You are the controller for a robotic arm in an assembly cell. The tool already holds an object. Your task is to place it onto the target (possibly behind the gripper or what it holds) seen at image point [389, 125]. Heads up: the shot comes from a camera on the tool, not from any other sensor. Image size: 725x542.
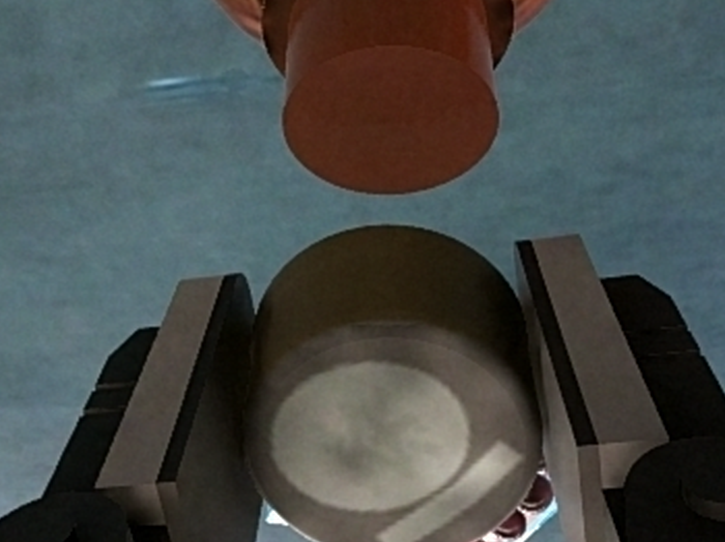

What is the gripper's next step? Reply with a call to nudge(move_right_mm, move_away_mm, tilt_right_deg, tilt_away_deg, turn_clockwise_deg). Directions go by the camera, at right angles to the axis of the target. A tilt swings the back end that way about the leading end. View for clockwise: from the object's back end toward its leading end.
nudge(0.9, -14.3, 0, 25, 0)
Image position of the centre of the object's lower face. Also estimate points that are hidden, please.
(388, 345)
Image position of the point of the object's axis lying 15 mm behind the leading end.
(390, 430)
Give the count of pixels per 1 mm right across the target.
8.7
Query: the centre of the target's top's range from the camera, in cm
11.7 cm
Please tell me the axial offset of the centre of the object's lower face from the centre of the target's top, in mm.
20.5 mm
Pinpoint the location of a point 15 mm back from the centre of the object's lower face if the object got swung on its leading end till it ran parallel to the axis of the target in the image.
(392, 473)
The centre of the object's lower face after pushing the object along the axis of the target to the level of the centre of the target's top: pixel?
(384, 204)
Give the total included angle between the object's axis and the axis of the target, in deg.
25°
